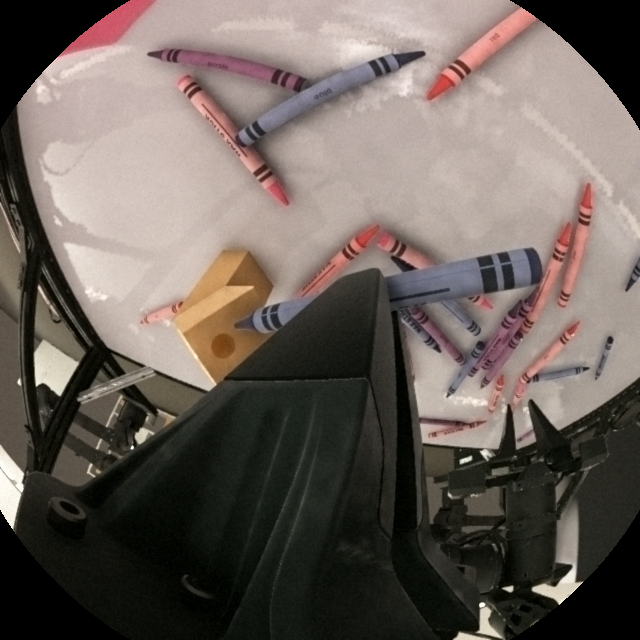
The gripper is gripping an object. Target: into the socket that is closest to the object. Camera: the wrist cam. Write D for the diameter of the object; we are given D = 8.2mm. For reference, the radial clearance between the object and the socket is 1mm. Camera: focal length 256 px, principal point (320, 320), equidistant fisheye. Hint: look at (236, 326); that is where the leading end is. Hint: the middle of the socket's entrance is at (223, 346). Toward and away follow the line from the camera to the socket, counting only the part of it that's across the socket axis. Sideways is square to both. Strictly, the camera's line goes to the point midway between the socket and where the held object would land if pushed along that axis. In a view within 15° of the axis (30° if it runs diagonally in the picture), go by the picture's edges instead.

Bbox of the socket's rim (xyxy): [211, 333, 235, 358]
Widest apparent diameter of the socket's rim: 25 px
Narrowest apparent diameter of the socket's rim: 24 px
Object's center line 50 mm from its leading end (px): (361, 299)
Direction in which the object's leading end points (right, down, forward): [-0.82, 0.15, 0.55]
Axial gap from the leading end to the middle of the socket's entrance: 7.2 mm
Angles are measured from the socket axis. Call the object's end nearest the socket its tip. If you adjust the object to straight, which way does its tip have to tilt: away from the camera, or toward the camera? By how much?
Away from the camera, 8 degrees
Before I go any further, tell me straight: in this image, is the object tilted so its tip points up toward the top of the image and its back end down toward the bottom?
No
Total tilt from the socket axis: 23°
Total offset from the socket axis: 9.3 mm
